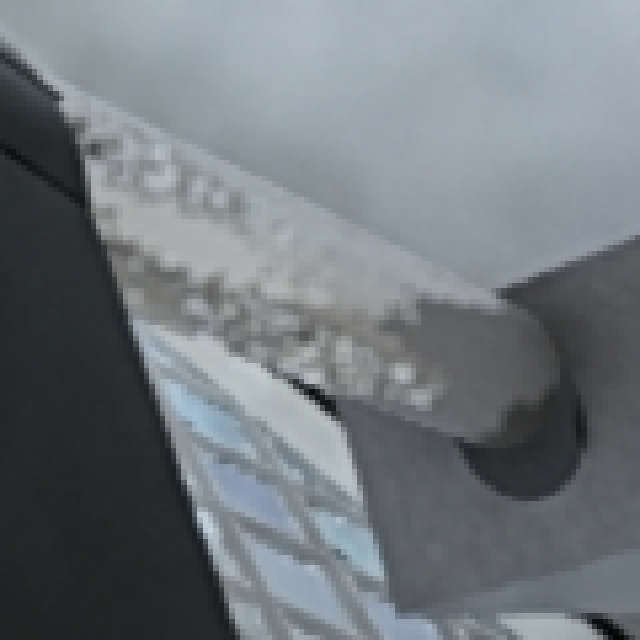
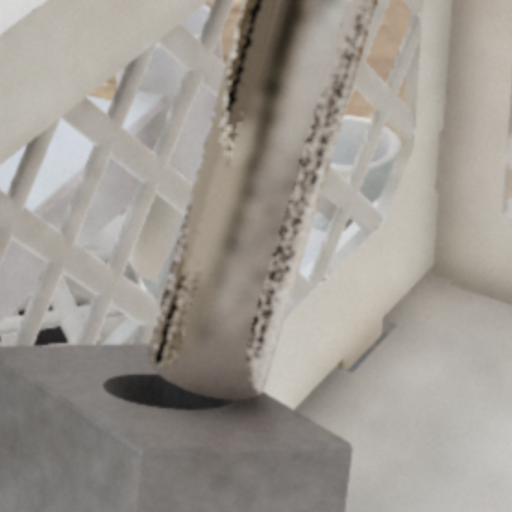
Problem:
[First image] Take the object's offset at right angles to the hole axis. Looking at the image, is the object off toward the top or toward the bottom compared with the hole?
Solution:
It's off toward the top of the image.

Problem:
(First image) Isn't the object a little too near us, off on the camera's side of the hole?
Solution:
No

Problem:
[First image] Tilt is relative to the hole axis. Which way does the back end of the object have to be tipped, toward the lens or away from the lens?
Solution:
Away from the lens

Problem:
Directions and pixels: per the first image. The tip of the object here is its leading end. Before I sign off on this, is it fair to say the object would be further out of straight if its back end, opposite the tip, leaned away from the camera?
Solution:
No

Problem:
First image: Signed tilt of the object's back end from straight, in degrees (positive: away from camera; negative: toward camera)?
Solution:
-12°

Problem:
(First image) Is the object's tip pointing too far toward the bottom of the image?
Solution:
Yes

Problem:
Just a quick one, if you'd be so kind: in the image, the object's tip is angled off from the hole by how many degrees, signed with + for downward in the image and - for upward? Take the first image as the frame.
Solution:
+7°
